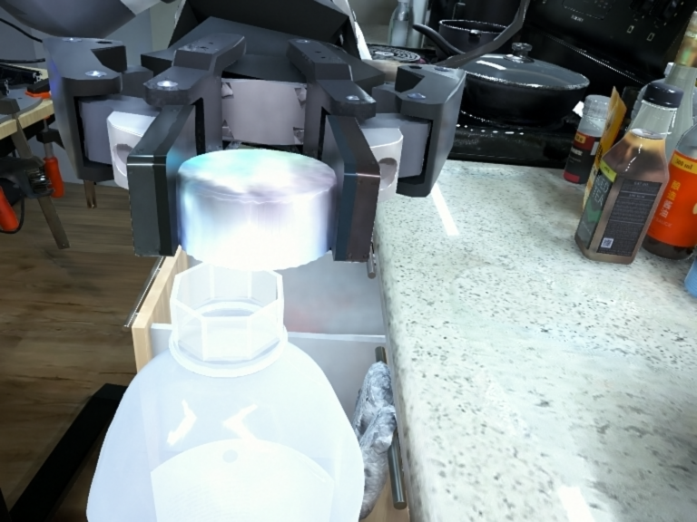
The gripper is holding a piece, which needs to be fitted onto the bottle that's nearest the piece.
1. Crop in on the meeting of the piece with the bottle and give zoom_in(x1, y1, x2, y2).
zoom_in(110, 100, 400, 390)
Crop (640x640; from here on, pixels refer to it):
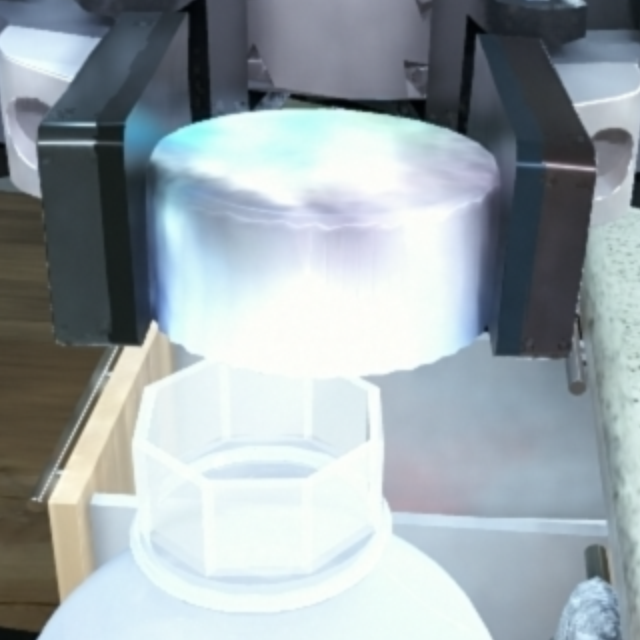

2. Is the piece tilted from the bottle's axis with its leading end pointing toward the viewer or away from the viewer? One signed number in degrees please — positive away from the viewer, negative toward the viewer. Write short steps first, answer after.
Leading end at [325, 300]
10 mm back along its center line: [325, 206]
If it were straight, that would be at [326, 208]
The difference has a component of 3.2 px away from the viewer
At about 4.39 px/mm, that's 3.2 / 4.39 = 0.7 mm
Its top leans asin(0.7 / 10) = 4° that way, so its leading end points toward the viewer
Answer: -4

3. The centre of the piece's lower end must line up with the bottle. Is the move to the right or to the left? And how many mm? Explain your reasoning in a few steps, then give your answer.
Leading end at [325, 300], bottle at [261, 414]
Gap along the axis ≈ 18.6 mm
Pushed straight on, it lands at [323, 452]
Its miss has a component of 61.4 px to the right
Scale that way ≈ 9.3 px/mm
Offset = 61.4 / 9.3 = 6.6 mm
Answer: 6.6 mm left

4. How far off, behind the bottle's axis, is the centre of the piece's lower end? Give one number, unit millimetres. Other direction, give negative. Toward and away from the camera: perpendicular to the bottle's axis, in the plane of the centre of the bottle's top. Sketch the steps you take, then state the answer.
Leading end at [325, 300], bottle at [261, 414]
Gap along the axis ≈ 18.6 mm
Pushed straight on, it lands at [323, 452]
Its miss has a component of 38.2 px toward the viewer
Scale that way ≈ 5.24 px/mm
Offset = 38.2 / 5.24 = 7.3 mm
Answer: -7.3
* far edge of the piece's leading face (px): [321, 236]
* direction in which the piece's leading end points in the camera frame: [-0.08, 0.89, 0.45]
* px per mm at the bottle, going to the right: 9.2
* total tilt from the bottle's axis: 4°
